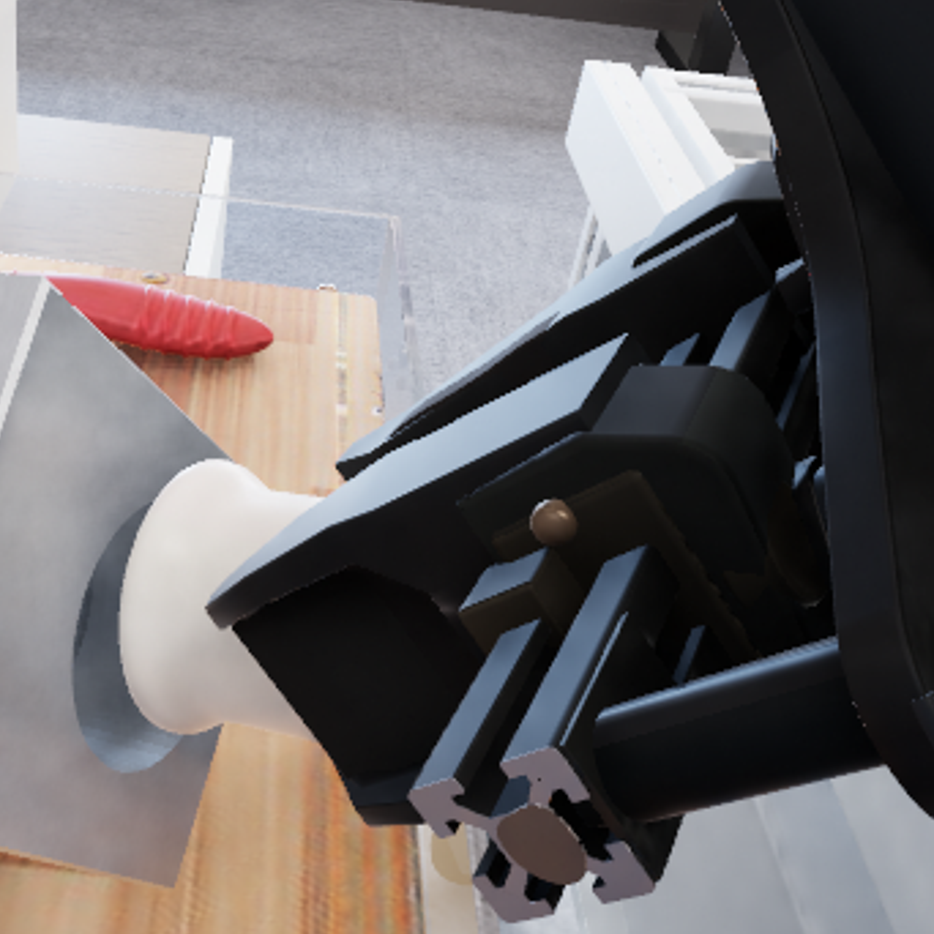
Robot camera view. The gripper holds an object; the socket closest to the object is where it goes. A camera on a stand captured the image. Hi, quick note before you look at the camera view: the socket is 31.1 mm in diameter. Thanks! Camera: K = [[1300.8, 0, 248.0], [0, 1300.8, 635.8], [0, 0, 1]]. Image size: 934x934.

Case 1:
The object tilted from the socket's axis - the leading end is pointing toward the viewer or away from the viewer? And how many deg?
0.1° toward

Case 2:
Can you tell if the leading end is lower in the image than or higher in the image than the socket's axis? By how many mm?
5.3 mm higher

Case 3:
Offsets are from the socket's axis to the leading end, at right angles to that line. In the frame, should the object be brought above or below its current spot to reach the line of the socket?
Below

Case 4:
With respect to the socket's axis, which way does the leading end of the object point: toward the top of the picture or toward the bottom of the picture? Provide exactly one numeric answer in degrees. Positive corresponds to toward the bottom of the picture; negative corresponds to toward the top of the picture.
+0.1
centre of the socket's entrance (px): x=155, y=636
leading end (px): x=191, y=595
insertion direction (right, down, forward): [-0.87, -0.18, 0.46]
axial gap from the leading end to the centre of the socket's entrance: 3.8 mm
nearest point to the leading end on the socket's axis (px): x=184, y=642
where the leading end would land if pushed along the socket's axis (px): x=162, y=589
